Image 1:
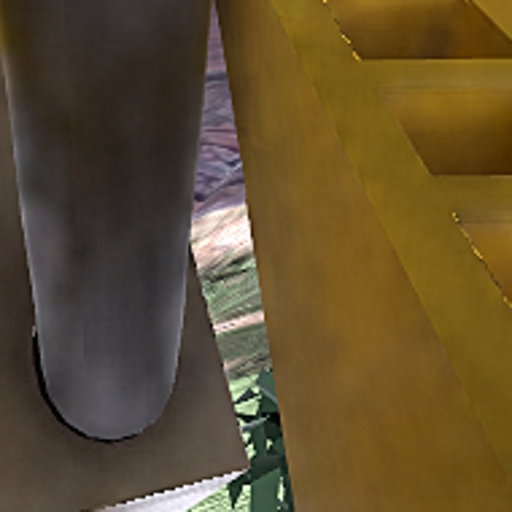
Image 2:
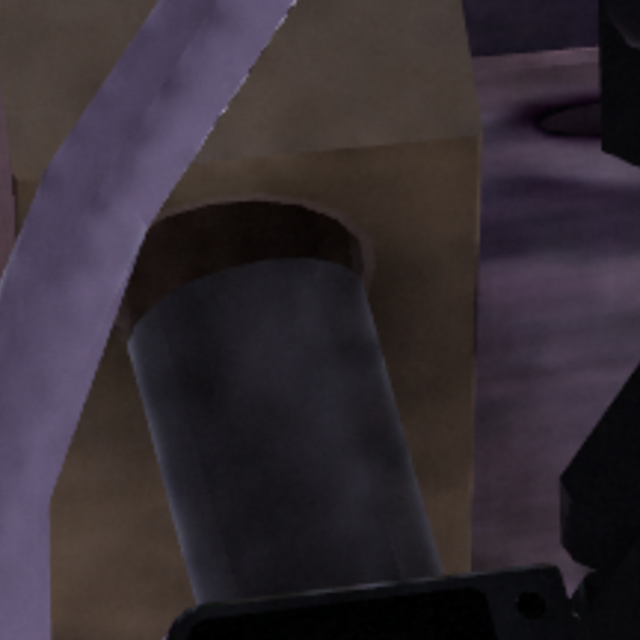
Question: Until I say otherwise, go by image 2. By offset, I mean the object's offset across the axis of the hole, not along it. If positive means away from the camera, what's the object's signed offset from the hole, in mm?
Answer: -2 mm

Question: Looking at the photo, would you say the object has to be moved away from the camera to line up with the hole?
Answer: Yes

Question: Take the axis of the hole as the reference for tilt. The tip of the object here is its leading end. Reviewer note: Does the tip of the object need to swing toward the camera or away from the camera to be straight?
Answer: The tip needs to swing 8° away from the camera.

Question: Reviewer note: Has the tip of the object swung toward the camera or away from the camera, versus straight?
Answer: The tip has swung 8° toward the camera.

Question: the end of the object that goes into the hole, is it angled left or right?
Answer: left

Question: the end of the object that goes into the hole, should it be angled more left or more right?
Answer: right

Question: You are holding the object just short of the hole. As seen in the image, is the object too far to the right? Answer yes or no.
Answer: Yes

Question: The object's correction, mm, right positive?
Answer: -1 mm
